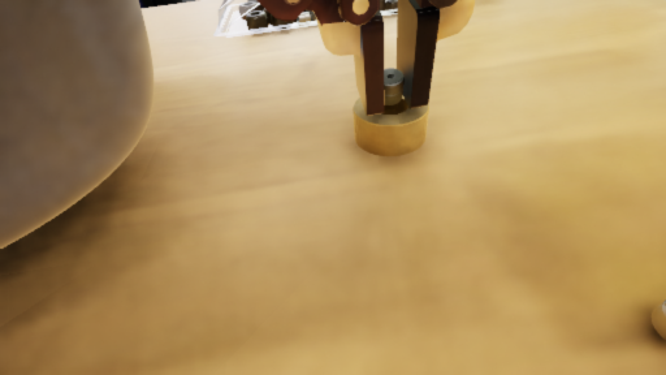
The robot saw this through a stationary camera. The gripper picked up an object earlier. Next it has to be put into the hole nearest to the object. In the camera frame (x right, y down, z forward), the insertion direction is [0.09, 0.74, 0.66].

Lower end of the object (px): (389, 96)
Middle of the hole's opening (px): (390, 105)
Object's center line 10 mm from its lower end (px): (390, 77)
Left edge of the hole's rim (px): (372, 105)
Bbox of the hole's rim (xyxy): [372, 96, 409, 114]
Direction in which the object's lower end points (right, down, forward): [0.10, 0.50, 0.86]
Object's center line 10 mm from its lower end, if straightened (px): (389, 72)
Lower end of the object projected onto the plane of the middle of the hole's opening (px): (389, 105)
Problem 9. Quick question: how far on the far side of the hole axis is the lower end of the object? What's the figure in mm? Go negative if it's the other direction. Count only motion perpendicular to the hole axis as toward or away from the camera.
-0.2
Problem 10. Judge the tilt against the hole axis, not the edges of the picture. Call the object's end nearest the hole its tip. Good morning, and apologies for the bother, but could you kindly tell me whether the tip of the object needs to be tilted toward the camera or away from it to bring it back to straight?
Toward
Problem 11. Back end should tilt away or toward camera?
away
